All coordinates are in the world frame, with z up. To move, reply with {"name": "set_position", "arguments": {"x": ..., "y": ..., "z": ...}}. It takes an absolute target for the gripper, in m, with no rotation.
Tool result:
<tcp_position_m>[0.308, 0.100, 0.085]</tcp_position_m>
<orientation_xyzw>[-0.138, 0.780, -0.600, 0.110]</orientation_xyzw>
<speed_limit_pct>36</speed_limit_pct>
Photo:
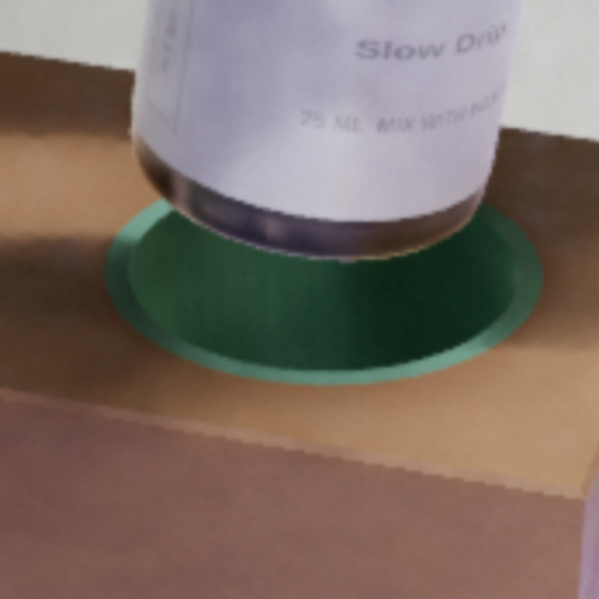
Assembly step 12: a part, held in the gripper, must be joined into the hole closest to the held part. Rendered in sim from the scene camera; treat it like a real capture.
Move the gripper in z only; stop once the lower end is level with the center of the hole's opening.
{"name": "set_position", "arguments": {"x": 0.308, "y": 0.100, "z": 0.077}}

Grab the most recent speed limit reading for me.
36%
